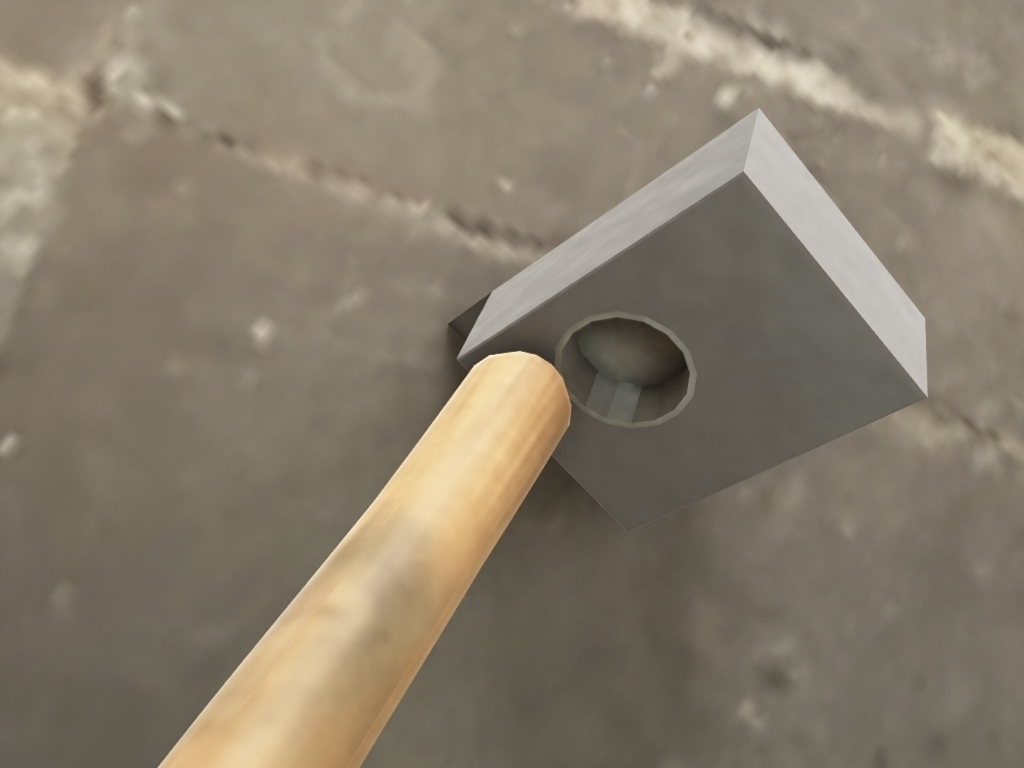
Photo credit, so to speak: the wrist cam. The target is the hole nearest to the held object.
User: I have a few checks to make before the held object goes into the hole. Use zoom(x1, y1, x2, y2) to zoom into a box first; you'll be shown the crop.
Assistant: zoom(250, 130, 770, 650)
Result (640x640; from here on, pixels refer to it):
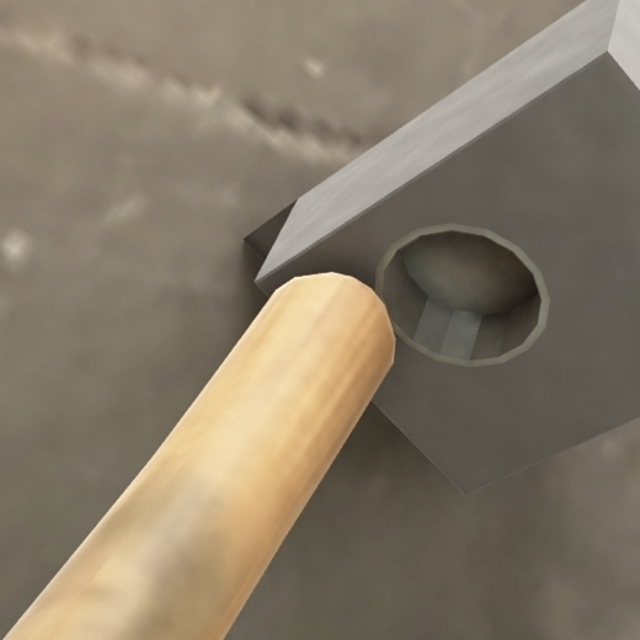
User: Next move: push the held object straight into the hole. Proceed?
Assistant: No. Tilt the held object's rear end 4 degrees to the right and 6 degrees further from the camera, pivoting on its leading end. Shift the held object 21 mm to the right and 13 mm nearer to the camera. Then slide it straight in.
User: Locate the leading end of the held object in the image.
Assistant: (338, 319)
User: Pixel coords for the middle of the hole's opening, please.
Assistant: (460, 297)
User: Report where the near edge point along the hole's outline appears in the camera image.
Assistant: (486, 236)
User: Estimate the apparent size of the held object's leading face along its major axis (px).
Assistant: 112
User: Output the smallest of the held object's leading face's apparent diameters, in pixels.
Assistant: 91
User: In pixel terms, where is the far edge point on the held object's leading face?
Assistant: (323, 362)
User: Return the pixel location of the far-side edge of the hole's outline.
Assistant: (436, 354)
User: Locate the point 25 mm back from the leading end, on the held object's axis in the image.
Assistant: (299, 385)
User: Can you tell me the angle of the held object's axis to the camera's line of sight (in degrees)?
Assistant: 36
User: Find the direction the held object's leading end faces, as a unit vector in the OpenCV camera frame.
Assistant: [0.31, -0.49, 0.81]
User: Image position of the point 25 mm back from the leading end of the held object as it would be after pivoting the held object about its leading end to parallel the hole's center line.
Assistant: (304, 398)
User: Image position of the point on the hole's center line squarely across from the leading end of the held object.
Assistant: (456, 310)
